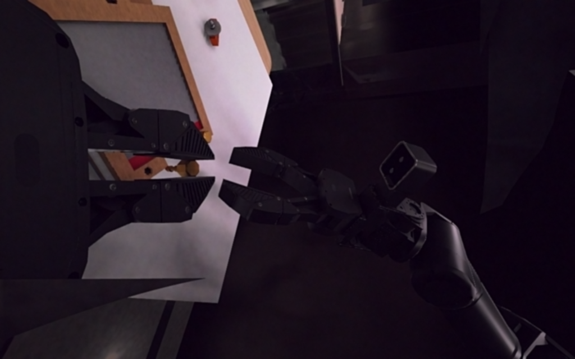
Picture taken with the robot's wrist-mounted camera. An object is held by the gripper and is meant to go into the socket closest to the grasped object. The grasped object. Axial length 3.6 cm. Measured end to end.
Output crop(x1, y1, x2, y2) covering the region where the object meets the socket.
crop(120, 130, 220, 230)
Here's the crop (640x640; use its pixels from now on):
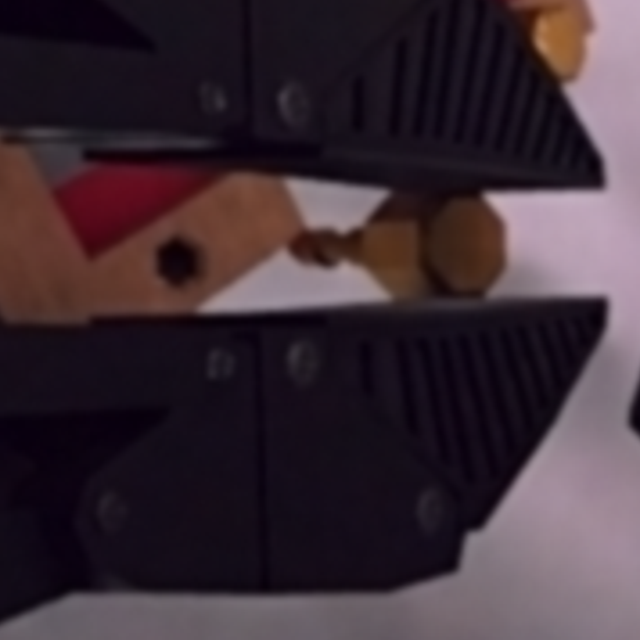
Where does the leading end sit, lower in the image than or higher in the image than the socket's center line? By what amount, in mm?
higher, 2 mm
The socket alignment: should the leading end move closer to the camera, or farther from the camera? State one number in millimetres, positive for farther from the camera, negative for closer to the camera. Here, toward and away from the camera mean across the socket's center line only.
0
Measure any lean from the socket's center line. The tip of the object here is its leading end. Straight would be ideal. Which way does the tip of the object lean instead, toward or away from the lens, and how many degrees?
Away from the lens, 8°
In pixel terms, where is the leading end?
(293, 248)
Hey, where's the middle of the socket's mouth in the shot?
(181, 263)
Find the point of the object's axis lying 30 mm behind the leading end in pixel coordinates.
(436, 245)
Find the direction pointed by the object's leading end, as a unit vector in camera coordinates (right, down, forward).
[-0.89, 0.00, 0.45]
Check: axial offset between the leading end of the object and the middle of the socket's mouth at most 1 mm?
no
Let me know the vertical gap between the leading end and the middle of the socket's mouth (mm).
22 mm
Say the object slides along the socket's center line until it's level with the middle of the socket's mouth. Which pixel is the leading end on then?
(179, 250)
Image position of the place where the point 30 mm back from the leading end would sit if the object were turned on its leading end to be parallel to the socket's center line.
(459, 246)
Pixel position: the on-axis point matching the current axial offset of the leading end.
(296, 262)
